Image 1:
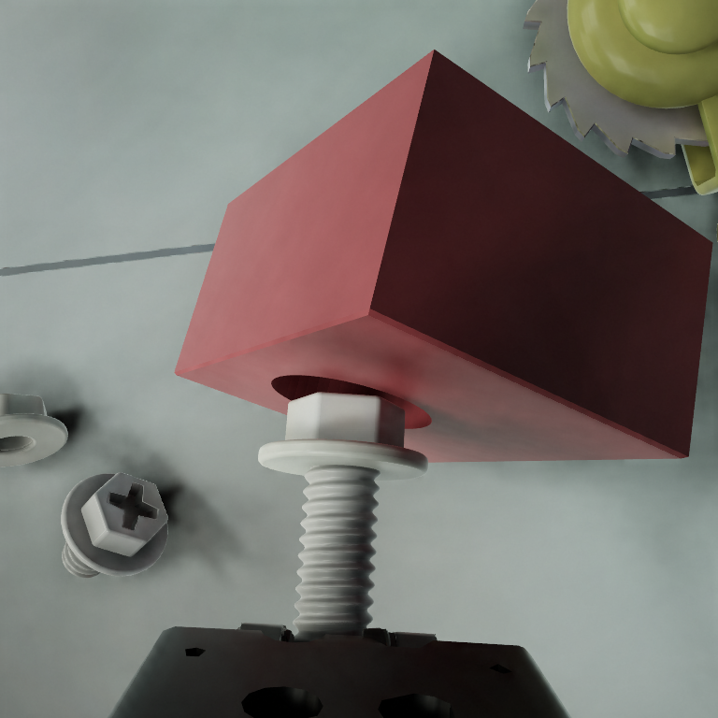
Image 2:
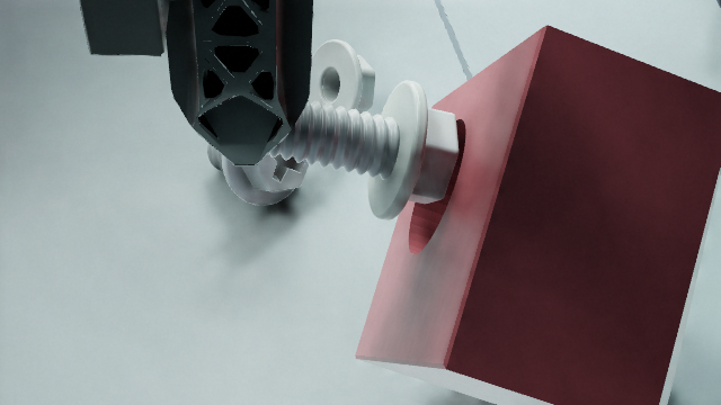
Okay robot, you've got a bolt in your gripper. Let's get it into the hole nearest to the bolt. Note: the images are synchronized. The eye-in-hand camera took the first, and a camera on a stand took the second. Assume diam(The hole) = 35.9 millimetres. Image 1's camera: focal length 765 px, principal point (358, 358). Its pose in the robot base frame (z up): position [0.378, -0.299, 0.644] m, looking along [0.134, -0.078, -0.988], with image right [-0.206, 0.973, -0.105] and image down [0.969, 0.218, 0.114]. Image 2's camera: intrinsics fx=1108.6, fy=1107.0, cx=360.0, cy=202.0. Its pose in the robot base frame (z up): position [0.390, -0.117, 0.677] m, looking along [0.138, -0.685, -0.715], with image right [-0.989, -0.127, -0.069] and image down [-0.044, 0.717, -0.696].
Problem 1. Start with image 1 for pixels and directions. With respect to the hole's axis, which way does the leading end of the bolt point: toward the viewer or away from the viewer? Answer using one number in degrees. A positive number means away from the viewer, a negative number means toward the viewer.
0
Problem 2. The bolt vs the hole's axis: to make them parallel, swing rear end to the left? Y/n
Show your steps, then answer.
Leading end at (347, 402)
30 mm back along its center line: (337, 552)
If it were straight, that would be at (311, 548)
The difference has a component of 26.7 px to the right
At about 5.13 px/mm, that's 26.7 / 5.13 = 5.2 mm
Its rear end leans asin(5.2 / 30) = 10° that way, so its leading end points to the left
Answer: Yes
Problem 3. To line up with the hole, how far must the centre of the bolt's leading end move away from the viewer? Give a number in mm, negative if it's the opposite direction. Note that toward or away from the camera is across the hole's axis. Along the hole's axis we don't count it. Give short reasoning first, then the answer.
Image 1: leading end at (347, 402), hole at (351, 403)
Image 2: leading end at (442, 160), hole at (436, 186)
Let g be the gap along the axis, d the offset away from image 1's camera, and s the offset to the right in image 1
s ≈ -0.8 mm
In image 1 it looks 0.0 mm out along the axis: 0.97 g + 0.23 d = 0.0
In image 2 it looks -6.6 mm across the axis (down is positive): 0.66 d + 0.75 s = -6.6
Solving: g = 2.2 mm, d = -9.1 mm
Answer: 9.1
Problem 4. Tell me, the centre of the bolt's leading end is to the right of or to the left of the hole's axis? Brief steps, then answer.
Leading end at (347, 402), hole at (351, 403)
Gap along the axis ≈ 2.1 mm
Pushed straight in, it lands at (349, 393)
Its miss has a component of 3.8 px to the left
Scale that way ≈ 4.71 px/mm
Offset = 3.8 / 4.71 = 0.8 mm
Answer: Left
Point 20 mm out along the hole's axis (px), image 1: (328, 493)
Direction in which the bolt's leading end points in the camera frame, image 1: [0.06, -0.96, 0.27]
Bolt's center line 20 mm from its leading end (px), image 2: (365, 143)
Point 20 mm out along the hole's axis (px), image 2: (361, 160)
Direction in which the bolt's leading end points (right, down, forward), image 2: [0.94, 0.18, 0.27]
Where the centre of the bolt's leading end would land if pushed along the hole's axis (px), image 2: (450, 163)
